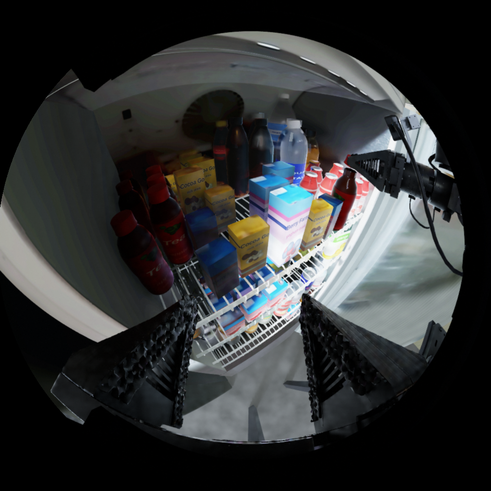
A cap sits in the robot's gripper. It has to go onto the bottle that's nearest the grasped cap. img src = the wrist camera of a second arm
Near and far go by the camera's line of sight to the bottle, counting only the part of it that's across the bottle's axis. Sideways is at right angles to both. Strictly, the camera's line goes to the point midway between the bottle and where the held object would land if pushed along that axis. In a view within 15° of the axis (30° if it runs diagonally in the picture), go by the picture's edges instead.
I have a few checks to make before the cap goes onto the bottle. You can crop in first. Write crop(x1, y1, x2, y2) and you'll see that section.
crop(290, 110, 390, 210)
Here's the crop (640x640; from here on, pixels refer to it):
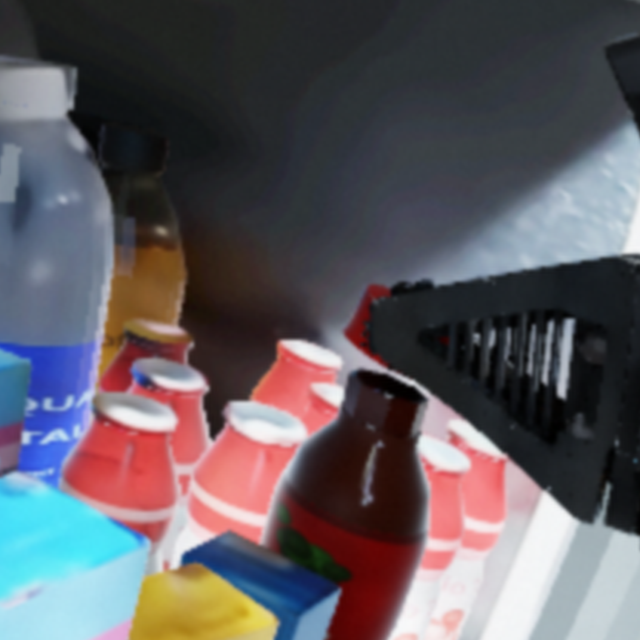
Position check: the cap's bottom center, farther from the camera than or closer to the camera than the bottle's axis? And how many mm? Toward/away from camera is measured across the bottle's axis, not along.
Can't tell exactly from this view: probably between 9.0 mm closer and 6.0 mm farther. A closer look or another angle would help.
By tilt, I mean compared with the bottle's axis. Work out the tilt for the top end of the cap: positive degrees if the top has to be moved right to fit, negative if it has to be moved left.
-10°
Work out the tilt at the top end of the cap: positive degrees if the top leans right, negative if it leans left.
+10°
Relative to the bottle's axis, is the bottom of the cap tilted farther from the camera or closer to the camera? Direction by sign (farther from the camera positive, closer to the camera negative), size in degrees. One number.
2
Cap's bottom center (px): (389, 354)
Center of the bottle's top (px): (388, 385)
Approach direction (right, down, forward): [0.02, 0.69, 0.72]
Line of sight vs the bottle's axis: 75°
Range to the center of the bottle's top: 34.4 cm
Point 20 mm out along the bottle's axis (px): (405, 322)
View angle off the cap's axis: 75°
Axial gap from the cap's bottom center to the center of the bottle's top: 8.2 mm
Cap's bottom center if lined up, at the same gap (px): (395, 360)
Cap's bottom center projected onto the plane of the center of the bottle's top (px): (382, 379)
